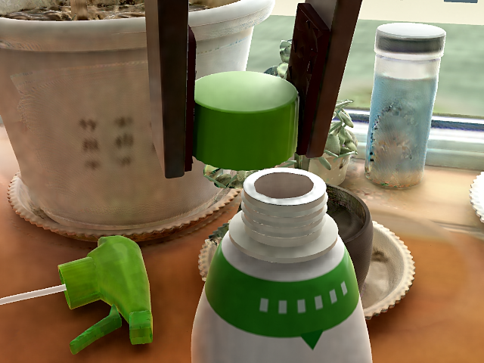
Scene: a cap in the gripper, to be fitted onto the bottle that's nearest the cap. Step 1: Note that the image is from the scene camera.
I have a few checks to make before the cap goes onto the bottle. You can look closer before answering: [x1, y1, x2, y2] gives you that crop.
[140, 30, 400, 290]
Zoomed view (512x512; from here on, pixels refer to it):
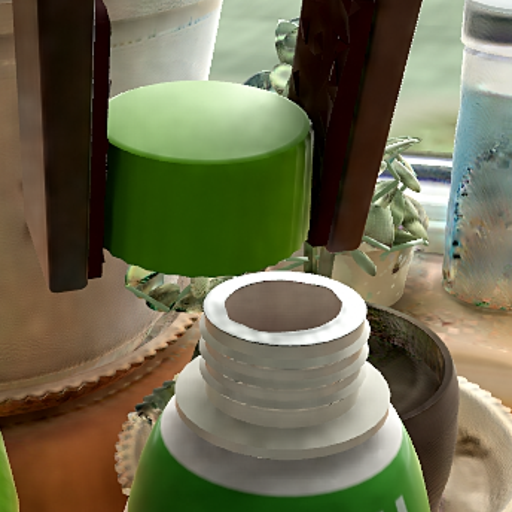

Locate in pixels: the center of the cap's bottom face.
(200, 223)

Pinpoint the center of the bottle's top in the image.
(284, 305)

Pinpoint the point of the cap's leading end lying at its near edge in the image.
(195, 278)

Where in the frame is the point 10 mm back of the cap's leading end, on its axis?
(201, 159)

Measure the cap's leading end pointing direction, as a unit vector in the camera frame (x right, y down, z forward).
[-0.02, 0.86, 0.52]

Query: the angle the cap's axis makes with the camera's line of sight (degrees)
63

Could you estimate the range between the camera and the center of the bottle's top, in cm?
17.9 cm

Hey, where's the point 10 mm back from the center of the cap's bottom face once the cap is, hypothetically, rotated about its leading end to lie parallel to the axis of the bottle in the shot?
(199, 157)

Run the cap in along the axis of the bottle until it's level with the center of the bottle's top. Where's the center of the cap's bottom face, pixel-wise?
(200, 319)

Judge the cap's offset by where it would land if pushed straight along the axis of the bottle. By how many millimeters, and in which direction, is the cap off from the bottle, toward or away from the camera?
4.9 mm toward the camera

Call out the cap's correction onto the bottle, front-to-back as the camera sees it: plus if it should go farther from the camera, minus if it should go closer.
+4.9 mm

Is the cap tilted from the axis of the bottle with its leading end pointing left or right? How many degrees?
2 degrees left

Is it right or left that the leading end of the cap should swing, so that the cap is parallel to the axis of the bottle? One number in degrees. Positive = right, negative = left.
+2

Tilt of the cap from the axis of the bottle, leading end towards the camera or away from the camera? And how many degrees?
5 degrees away

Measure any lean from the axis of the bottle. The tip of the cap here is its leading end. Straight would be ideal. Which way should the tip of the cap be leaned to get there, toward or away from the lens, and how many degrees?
Toward the lens, 5°

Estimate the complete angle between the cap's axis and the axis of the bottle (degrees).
5
